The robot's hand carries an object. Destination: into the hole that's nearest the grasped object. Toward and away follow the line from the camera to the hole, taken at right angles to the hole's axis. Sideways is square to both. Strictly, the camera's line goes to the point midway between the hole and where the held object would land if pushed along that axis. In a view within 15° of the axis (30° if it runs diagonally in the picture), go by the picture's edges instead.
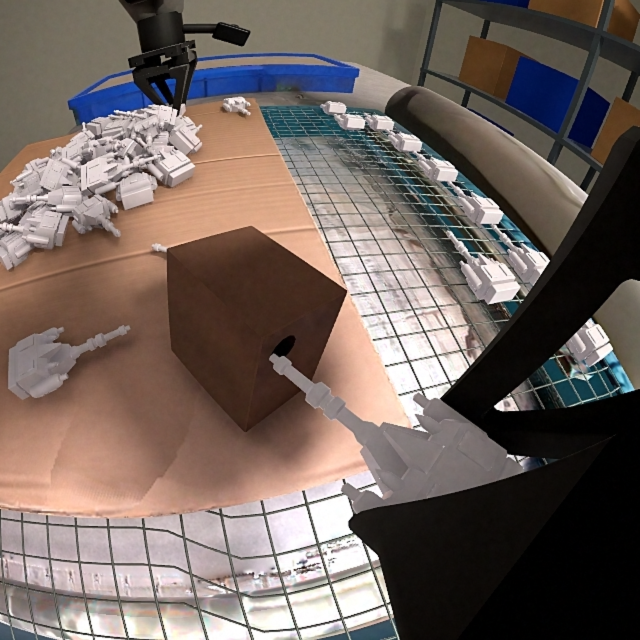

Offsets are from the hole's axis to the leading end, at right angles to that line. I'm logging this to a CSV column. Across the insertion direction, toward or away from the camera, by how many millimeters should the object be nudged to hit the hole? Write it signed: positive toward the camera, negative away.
-6
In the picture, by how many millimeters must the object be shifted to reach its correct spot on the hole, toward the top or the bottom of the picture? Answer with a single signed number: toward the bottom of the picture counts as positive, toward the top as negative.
-3 mm
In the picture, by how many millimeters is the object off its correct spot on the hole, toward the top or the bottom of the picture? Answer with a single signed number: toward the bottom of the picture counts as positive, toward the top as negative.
+3 mm
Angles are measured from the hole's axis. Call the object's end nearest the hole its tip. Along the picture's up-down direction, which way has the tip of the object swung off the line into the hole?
Downward
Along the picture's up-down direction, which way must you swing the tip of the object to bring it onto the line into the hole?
Upward
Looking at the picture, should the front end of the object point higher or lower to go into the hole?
higher
